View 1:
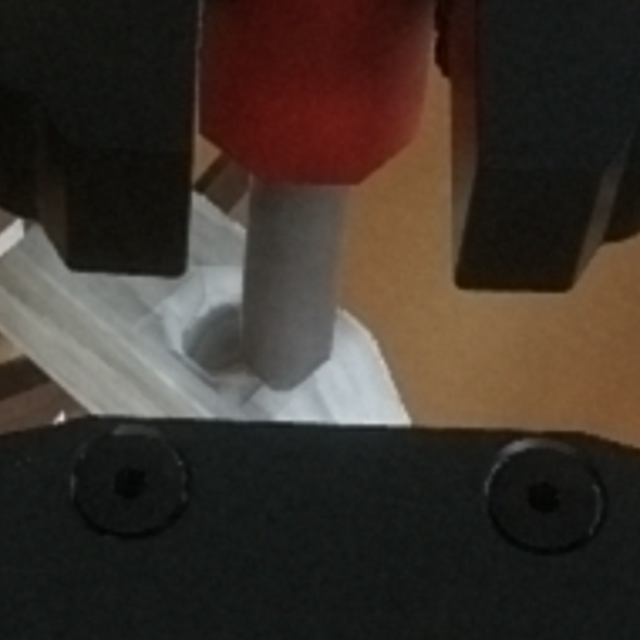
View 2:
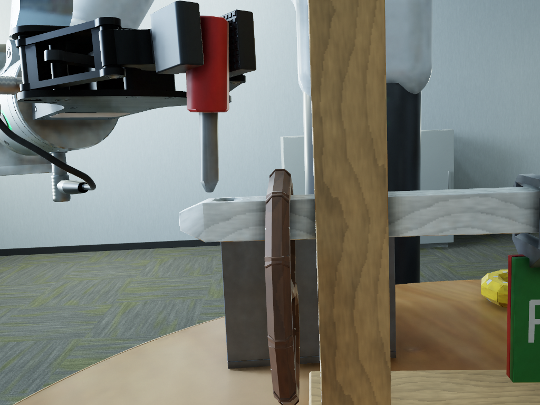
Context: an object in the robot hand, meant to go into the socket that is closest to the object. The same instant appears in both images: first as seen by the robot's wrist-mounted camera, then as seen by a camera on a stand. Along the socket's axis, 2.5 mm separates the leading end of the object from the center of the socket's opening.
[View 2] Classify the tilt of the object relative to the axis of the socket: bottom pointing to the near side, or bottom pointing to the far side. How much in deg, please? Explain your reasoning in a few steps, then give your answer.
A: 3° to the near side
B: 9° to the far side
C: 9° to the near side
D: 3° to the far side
Bottom at [209, 192]
50 mm back along its center line: [207, 37]
If it were straight, that would be at [200, 39]
The difference has a component of 1.7 px to the near side
At about 0.56 px/mm, that's 1.7 / 0.56 = 3.0 mm
Its back end leans asin(3.0 / 50) = 3° that way, so its bottom points to the far side
Answer: D
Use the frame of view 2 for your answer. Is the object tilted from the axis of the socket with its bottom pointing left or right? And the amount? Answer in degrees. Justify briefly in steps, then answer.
Bottom at [209, 192]
50 mm back along its center line: [207, 37]
If it were straight, that would be at [200, 39]
The difference has a component of 7.2 px right
At about 3.12 px/mm, that's 7.2 / 3.12 = 2.3 mm
Its back end leans asin(2.3 / 50) = 3° that way, so its bottom points left
Answer: Left, 3°
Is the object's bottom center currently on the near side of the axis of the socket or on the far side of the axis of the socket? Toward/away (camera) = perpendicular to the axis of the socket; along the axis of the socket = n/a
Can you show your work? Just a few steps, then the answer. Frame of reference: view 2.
View 2: bottom at [209, 192], socket at [227, 199]
View 1: bottom at [281, 378], socket at [233, 325]
Let g be the gap along the axis, d the offset away from view 2's camera, and s the offset to the right in view 2
s ≈ -5.7 mm
In view 2 it looks 2.8 mm out along the axis: 0.99 g + 0.12 d = 2.8
In view 1 it looks -3.3 mm out along the axis: 0.54 g - 0.73 d + 0.41 s = -3.3
Solving: g = 2.4 mm, d = 3.1 mm
Answer: Far side
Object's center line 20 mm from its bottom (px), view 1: [299, 184]
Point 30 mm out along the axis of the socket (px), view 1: [256, 52]
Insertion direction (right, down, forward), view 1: [-0.04, 0.65, 0.76]
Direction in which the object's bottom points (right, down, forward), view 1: [-0.03, 0.70, 0.71]
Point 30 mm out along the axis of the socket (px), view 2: [222, 108]
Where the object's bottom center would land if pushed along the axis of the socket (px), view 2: [210, 199]
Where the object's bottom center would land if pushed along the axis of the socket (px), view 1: [279, 398]
